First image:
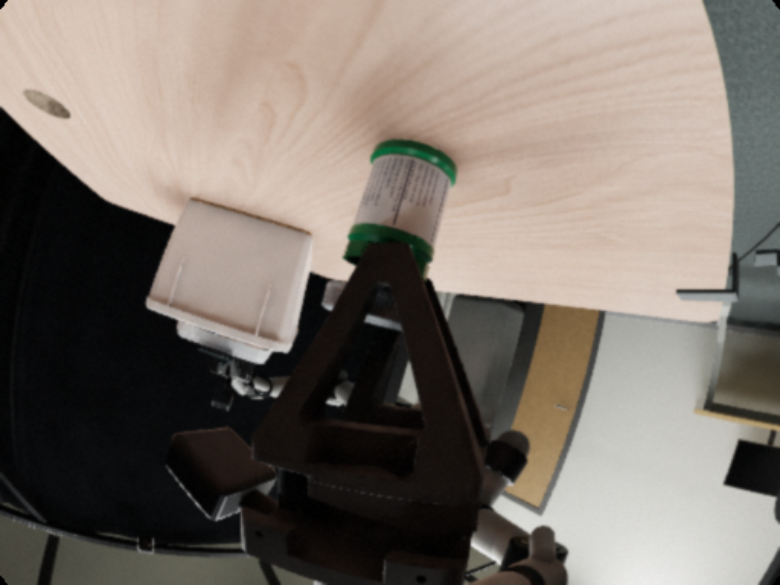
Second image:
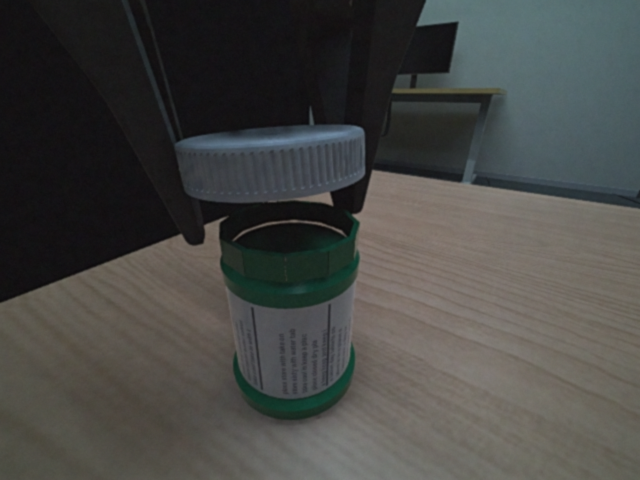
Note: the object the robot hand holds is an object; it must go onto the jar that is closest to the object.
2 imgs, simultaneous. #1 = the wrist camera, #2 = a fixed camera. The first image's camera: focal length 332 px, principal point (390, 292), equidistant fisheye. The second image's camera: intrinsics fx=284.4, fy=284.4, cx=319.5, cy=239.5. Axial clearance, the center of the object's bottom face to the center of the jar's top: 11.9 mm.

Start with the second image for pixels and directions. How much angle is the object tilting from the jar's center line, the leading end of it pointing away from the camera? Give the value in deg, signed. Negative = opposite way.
-1.2
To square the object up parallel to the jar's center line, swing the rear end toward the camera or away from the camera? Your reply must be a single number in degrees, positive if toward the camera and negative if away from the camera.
1.2
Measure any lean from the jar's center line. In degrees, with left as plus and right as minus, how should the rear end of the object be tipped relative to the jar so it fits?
-4.1°
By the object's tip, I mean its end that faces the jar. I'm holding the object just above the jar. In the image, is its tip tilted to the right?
Yes
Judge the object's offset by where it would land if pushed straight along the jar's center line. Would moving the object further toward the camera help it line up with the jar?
Yes
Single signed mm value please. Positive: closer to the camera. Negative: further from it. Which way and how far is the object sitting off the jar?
-1.0
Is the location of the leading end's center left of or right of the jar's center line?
left
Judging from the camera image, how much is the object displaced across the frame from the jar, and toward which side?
2.6 mm toward the left
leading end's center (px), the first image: (377, 297)
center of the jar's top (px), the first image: (384, 269)
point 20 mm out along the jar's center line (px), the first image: (370, 317)
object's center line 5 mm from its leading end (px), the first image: (374, 309)
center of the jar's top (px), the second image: (290, 222)
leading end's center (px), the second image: (277, 174)
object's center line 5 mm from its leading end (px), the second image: (274, 153)
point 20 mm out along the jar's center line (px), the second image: (287, 139)
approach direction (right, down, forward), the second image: [-0.01, 0.90, 0.44]
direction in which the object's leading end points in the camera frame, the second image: [0.06, 0.90, 0.43]
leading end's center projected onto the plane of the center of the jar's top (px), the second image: (280, 221)
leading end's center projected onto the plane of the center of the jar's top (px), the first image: (385, 269)
